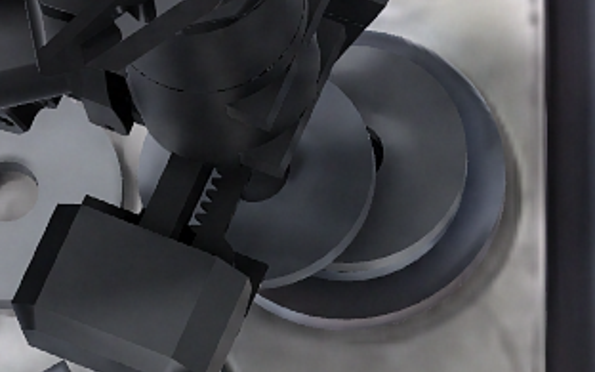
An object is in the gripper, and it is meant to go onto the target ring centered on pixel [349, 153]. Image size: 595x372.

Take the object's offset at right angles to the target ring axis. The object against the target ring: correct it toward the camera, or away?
away

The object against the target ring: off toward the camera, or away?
toward the camera

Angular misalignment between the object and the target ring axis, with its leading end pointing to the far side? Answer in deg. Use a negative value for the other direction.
0

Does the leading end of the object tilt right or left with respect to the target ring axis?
Right

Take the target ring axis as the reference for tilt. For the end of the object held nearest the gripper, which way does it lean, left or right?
left

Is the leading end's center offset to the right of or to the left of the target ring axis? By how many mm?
Left, 29 mm

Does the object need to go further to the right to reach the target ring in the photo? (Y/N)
Y
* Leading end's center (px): (258,178)
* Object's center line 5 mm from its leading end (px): (256,172)
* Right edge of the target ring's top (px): (466,136)
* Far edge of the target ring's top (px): (332,45)
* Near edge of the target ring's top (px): (365,262)
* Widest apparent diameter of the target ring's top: 234 px
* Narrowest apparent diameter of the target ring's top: 217 px
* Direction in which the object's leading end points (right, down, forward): [0.11, 0.35, 0.93]
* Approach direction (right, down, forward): [0.02, 0.37, 0.93]
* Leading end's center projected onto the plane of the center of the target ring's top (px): (259,184)
